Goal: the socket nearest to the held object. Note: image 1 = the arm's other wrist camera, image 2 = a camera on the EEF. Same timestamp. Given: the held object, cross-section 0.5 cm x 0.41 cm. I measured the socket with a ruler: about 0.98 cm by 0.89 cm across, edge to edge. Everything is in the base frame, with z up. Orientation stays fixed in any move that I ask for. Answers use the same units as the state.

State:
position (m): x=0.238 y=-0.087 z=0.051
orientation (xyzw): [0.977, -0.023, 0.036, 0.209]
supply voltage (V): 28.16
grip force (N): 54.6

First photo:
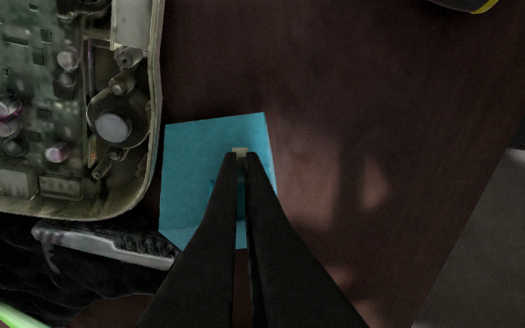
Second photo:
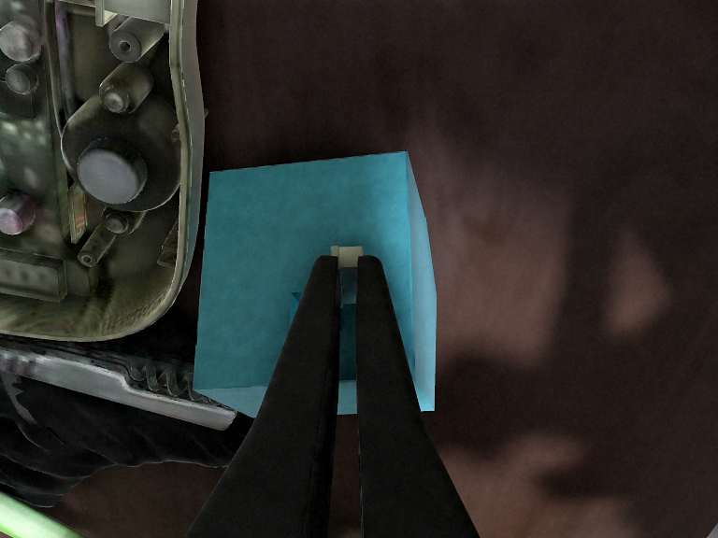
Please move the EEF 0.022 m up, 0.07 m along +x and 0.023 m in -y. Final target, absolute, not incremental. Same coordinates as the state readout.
x=0.308 y=-0.110 z=0.073
